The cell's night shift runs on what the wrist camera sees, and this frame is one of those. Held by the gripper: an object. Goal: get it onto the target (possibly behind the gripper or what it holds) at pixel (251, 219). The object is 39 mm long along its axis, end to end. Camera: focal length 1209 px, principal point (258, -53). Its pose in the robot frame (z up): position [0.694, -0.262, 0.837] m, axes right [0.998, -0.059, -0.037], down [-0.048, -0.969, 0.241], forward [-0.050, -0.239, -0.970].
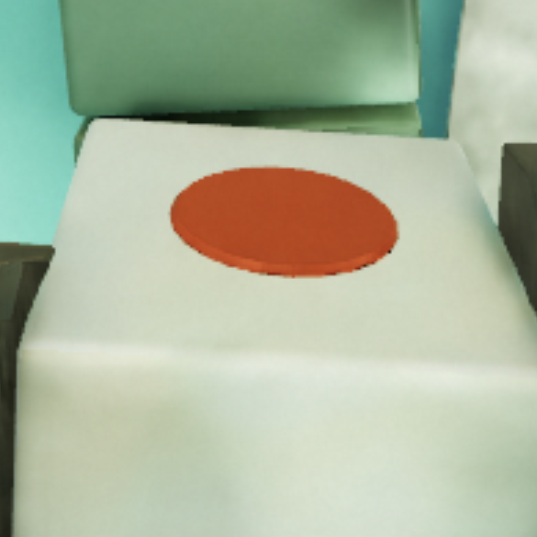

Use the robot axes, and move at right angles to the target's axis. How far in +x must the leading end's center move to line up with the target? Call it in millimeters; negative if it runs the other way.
-2.1

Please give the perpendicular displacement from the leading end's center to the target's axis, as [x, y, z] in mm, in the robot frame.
[-2.1, -2.9, 0.0]

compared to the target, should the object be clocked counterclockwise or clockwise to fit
counterclockwise

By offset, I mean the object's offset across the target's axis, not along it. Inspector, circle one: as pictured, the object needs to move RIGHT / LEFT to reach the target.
Left

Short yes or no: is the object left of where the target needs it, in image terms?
No

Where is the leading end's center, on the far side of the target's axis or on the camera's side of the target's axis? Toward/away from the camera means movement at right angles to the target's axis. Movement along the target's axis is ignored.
camera's side

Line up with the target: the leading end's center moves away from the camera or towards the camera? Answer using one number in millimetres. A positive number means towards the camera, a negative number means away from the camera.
-3.1

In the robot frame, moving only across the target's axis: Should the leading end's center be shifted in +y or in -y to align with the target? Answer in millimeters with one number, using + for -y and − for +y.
2.9

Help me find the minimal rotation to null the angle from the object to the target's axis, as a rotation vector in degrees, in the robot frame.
[0, -3, 0]

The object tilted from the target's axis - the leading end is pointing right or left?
left

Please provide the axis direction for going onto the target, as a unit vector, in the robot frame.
[0.00, 0.00, -1.00]
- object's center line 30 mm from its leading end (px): (278, 415)
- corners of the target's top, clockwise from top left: (68, 136), (424, 121), (429, 300), (86, 312)
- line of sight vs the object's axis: 26.6°
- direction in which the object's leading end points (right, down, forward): [-0.02, -0.24, 0.97]
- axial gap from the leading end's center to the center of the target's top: 6.7 mm
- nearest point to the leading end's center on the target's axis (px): (248, 251)
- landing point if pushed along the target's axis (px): (270, 193)
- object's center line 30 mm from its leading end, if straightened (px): (256, 416)
